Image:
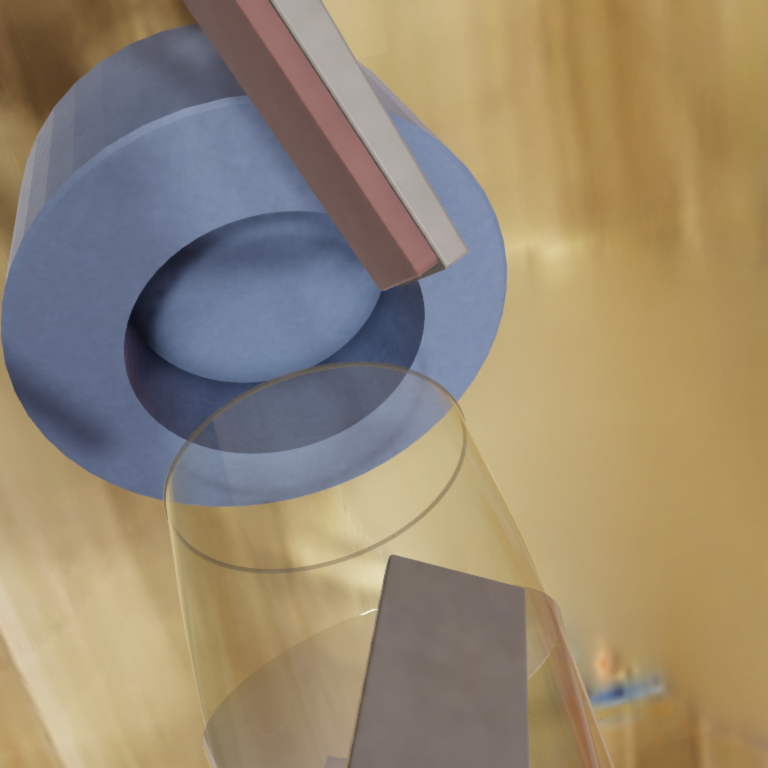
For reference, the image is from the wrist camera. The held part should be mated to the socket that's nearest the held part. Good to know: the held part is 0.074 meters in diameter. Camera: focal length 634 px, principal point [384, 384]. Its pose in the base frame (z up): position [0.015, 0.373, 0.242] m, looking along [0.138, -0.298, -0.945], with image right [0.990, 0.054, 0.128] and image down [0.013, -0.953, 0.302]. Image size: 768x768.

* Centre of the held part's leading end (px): [324, 479]
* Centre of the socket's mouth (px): [285, 349]
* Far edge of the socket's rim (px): [316, 442]
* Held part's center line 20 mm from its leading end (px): [347, 548]
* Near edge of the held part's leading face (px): [287, 372]
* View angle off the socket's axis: 40°
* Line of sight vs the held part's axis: 52°
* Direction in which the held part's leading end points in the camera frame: [-0.31, -0.65, 0.69]
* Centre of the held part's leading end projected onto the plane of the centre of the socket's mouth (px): [296, 396]
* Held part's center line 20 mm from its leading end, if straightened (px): [348, 548]

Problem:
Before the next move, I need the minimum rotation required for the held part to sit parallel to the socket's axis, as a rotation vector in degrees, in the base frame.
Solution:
[0, 1, 0]

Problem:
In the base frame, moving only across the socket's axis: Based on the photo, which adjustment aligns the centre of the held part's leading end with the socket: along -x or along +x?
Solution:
-x

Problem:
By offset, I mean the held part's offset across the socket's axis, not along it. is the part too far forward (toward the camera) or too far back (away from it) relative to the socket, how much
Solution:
too far back, 17 mm

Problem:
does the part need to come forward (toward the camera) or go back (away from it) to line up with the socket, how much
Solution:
forward, 17 mm

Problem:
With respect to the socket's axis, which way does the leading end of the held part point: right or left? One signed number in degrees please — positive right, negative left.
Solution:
+1

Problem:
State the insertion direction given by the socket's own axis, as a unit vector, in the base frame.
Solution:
[-0.23, 0.40, -0.89]

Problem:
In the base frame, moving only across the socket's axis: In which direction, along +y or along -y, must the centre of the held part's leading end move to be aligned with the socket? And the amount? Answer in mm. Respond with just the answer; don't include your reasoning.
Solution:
15 mm +y
